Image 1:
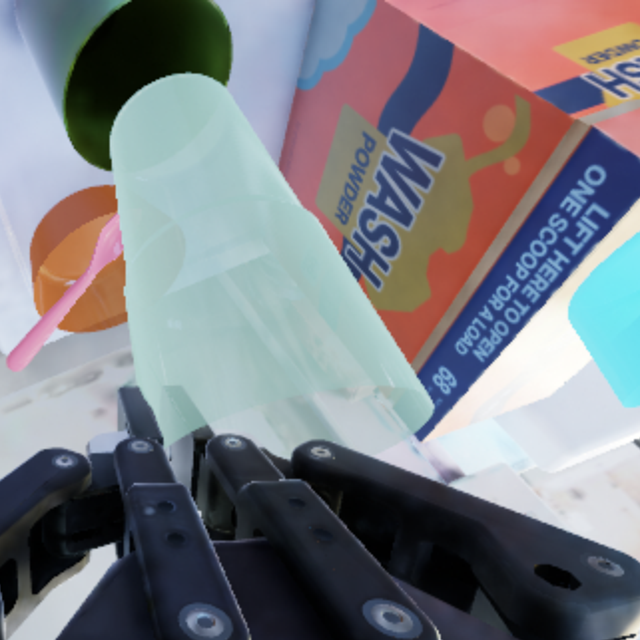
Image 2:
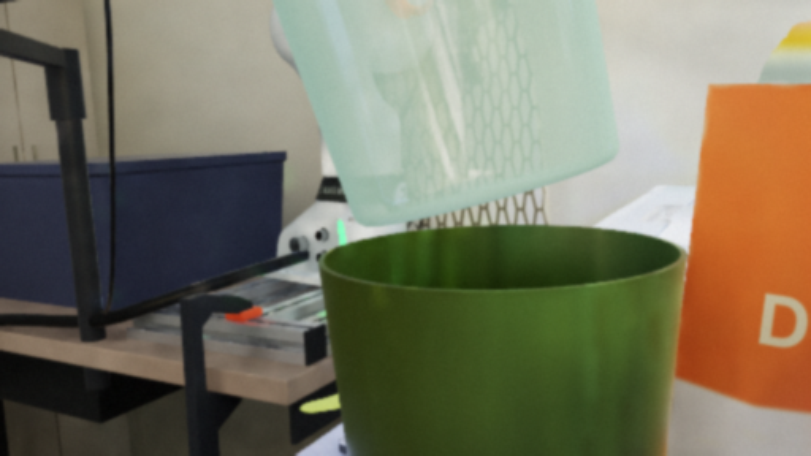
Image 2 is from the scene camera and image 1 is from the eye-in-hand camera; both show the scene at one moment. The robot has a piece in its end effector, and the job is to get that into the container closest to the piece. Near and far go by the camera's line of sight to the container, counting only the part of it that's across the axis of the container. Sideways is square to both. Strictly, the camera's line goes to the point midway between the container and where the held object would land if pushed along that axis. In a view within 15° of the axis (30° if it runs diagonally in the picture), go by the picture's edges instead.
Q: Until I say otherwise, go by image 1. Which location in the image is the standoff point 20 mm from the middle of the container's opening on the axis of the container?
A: (169,114)
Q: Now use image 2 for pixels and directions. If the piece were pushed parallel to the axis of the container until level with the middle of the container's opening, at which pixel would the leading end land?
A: (488,262)
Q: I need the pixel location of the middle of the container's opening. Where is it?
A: (496,251)
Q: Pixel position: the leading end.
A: (486,193)
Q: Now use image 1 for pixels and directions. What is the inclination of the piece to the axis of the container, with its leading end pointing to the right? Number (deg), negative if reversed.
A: 13
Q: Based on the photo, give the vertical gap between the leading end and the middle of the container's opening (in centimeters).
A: 1.40 cm
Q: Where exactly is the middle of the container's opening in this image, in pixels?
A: (148,90)
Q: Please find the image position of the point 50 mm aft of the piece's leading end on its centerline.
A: (200,214)
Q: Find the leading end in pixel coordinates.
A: (170,130)
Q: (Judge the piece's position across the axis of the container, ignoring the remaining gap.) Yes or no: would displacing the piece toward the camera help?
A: Yes
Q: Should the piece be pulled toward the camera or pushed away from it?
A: pulled
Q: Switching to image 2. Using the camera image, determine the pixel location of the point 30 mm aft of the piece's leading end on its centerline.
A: (446,45)
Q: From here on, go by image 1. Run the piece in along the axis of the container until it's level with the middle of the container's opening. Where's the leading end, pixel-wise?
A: (156,114)
